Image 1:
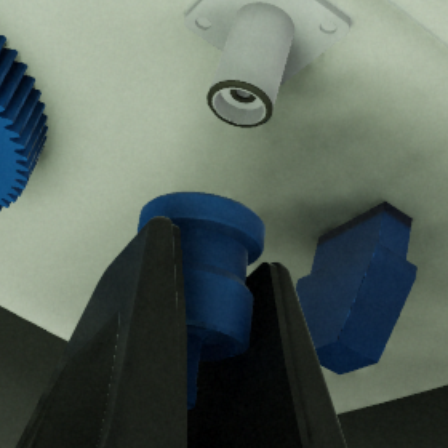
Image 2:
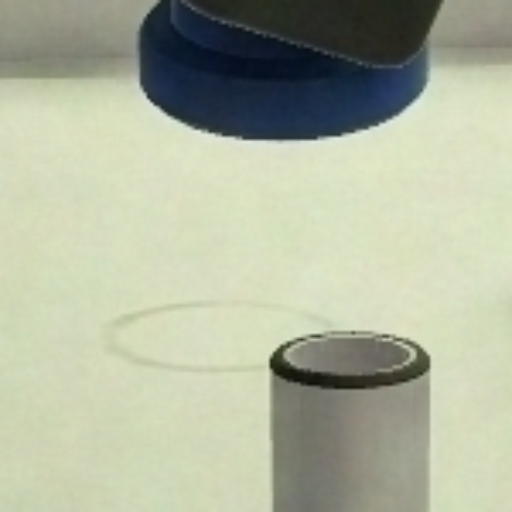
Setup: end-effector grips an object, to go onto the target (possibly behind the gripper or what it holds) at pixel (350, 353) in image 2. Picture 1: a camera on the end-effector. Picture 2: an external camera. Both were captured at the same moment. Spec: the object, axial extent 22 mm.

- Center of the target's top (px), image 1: [238, 106]
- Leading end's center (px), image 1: [203, 220]
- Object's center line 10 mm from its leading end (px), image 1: [191, 299]
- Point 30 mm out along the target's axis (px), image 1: [170, 320]
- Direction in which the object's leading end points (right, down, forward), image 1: [0.13, -0.83, 0.55]
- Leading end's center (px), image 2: [284, 85]
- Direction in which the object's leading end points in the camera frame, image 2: [0.00, 0.90, 0.44]
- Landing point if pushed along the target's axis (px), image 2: [286, 365]
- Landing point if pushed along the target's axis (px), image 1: [233, 125]

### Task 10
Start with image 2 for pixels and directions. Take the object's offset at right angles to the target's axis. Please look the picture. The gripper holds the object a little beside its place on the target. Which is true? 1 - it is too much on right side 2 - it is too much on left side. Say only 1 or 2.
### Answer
2

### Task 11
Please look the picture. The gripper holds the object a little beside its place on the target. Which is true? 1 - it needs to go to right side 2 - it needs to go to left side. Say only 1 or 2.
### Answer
1

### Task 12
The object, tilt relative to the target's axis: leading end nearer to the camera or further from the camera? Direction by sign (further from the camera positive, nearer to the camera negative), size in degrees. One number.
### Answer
10

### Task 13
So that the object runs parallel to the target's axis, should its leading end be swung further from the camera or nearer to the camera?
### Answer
Nearer

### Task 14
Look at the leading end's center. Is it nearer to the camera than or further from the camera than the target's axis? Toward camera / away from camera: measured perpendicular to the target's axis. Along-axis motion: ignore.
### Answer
Nearer

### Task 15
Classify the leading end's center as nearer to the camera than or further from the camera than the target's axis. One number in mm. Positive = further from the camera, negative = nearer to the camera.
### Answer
-1.9

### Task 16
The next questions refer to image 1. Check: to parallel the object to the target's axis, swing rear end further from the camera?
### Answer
No
